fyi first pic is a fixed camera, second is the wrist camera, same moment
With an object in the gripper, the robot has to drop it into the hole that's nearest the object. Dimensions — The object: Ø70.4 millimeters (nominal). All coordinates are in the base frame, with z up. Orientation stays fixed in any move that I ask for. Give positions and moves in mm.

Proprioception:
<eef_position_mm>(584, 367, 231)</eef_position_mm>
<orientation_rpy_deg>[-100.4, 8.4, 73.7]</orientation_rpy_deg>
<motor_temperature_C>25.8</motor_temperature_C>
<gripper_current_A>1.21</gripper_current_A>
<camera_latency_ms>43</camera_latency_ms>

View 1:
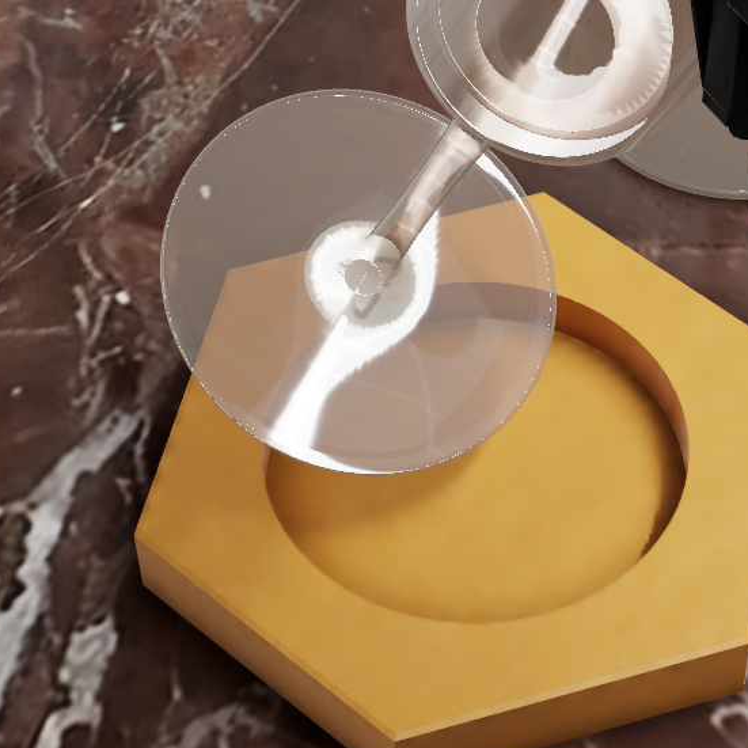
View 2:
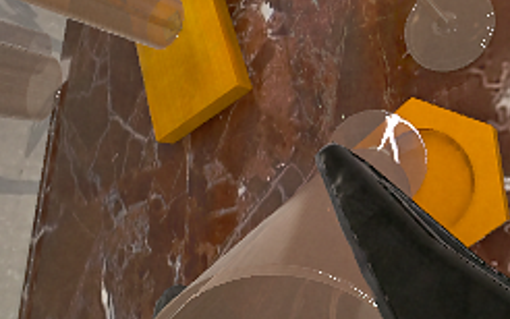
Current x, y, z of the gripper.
(584, 367, 231)

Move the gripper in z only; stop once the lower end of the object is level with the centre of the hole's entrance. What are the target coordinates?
(584, 367, 211)
